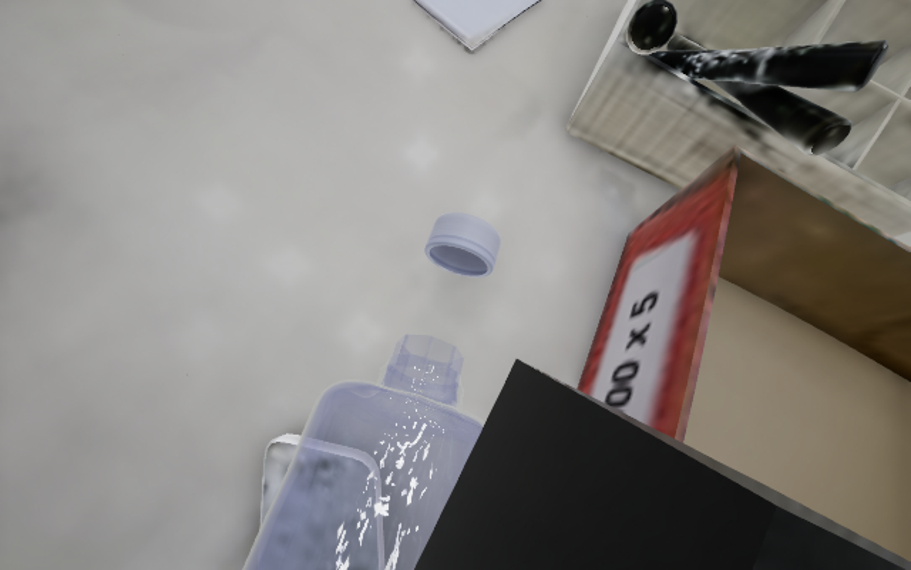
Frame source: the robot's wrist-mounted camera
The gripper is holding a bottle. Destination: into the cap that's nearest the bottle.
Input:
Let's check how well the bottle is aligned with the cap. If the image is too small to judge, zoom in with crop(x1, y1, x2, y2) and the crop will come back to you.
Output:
crop(260, 100, 730, 570)
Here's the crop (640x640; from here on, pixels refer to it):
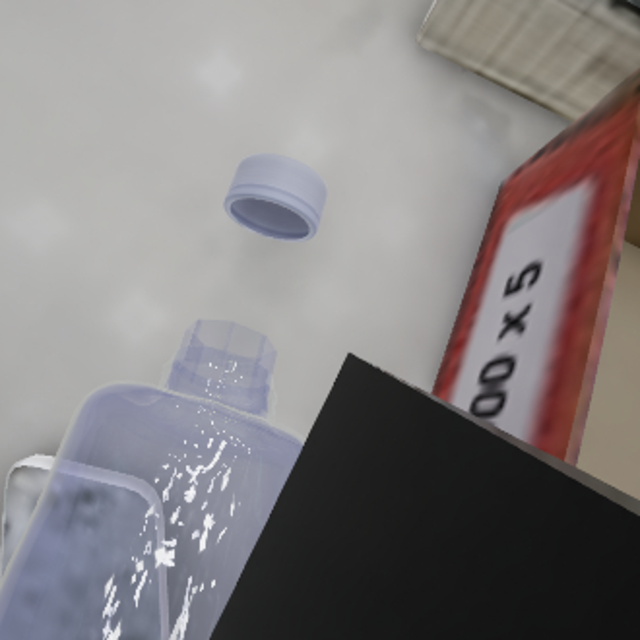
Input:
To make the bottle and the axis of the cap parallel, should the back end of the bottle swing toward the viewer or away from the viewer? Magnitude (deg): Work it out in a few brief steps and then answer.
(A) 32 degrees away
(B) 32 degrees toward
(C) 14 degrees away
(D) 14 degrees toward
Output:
If it were straight, the bottle would be seen about 83° from end-on
It's seen about 69° from end-on
Its back end leans 83 - 69 = 14° toward the viewer, so its leading end points away from the viewer
Answer: C
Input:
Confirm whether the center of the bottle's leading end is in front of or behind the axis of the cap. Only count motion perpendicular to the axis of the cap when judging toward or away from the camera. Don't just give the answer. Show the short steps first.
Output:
Leading end at [231, 340], cap at [269, 220]
Gap along the axis ≈ 39.8 mm
Pushed straight in, it lands at [273, 212]
Its miss has a component of 8.0 px toward the viewer
Scale that way ≈ 1.31 px/mm
Offset = 8.0 / 1.31 = 6.1 mm
Answer: In front
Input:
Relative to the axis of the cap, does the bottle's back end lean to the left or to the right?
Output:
Right
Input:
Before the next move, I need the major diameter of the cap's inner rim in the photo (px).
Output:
83
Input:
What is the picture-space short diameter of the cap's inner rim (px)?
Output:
33
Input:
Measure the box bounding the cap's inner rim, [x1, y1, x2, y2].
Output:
[229, 198, 309, 238]
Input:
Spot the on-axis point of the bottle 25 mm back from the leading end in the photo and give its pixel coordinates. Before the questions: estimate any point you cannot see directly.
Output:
[203, 434]
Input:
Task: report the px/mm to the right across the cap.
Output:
3.2
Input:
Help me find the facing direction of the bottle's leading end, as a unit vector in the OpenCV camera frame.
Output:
[0.23, -0.81, 0.54]
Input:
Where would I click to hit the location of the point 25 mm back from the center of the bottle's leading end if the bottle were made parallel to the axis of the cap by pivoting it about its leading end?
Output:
[200, 435]
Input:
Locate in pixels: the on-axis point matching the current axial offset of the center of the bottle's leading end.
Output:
[229, 342]
